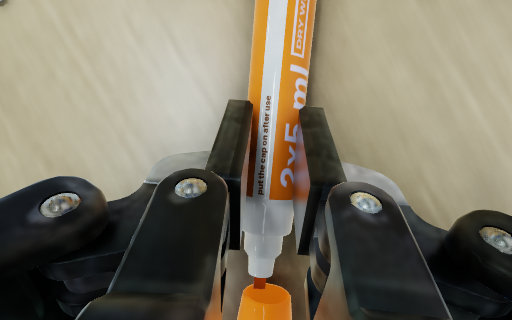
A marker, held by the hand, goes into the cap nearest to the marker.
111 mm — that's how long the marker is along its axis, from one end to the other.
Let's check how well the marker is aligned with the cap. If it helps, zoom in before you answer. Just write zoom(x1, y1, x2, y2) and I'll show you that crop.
zoom(180, 180, 320, 320)
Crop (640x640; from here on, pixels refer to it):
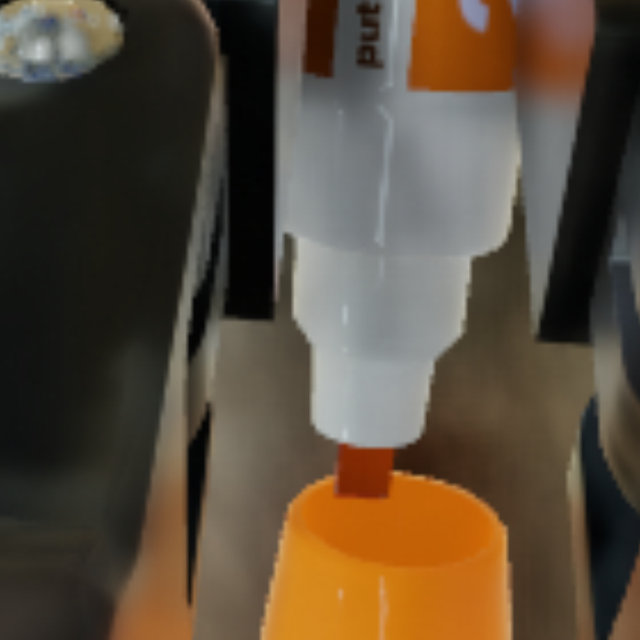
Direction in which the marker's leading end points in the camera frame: [-0.09, 1.00, 0.02]
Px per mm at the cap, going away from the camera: 6.9

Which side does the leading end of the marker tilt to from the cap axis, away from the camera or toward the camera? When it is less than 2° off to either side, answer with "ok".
ok
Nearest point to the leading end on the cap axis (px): (398, 499)

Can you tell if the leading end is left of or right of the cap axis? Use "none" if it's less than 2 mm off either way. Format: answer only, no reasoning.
Left
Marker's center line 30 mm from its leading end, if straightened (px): (399, 60)
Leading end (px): (358, 508)
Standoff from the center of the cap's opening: 1.3 mm
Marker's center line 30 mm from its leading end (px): (400, 60)
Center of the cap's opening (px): (397, 518)
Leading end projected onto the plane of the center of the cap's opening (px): (356, 527)

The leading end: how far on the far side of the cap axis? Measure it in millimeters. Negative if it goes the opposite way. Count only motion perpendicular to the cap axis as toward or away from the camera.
-2.0
